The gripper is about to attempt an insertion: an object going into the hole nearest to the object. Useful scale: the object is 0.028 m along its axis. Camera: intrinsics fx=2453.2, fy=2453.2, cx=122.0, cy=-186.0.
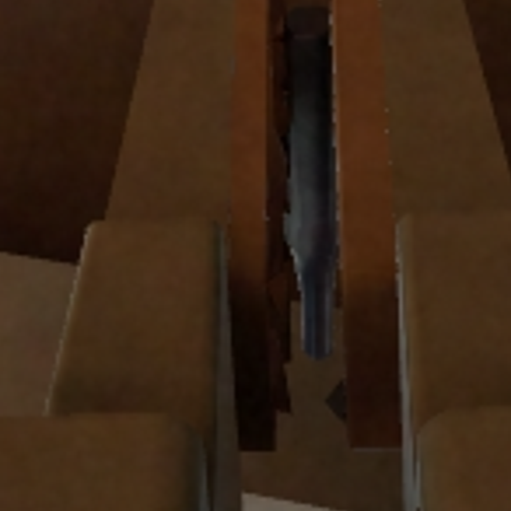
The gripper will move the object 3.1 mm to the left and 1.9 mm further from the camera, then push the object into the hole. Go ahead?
Not yet. That move goes the wrong way. Shift the object 3.1 mm to the right and 1.9 mm further from the camera. Then guide it straight in.
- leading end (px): (318, 352)
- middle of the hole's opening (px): (364, 400)
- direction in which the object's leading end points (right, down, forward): [0.06, 0.88, 0.48]
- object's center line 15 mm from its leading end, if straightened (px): (312, 182)
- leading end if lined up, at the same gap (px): (362, 333)
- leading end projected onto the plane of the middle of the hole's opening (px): (321, 420)
